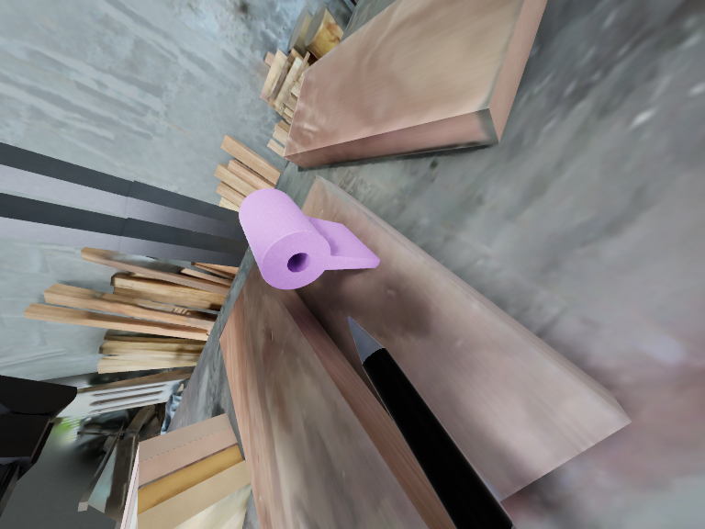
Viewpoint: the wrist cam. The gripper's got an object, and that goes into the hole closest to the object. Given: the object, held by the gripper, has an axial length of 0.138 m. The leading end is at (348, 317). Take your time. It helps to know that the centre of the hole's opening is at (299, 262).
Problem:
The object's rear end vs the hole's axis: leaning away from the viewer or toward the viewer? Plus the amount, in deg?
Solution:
toward, 4°
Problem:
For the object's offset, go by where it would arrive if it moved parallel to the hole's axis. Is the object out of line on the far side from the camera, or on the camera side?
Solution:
On the far side from the camera, 2 mm.
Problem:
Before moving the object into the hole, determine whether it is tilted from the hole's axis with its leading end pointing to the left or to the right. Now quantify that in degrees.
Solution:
right, 1°
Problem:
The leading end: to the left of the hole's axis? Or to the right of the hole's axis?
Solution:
right
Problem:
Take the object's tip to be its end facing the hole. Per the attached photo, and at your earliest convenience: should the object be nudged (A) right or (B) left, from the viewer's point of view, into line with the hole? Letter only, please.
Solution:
B
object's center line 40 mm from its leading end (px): (463, 494)
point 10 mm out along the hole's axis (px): (310, 280)
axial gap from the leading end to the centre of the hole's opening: 0.029 m
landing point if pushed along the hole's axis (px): (309, 261)
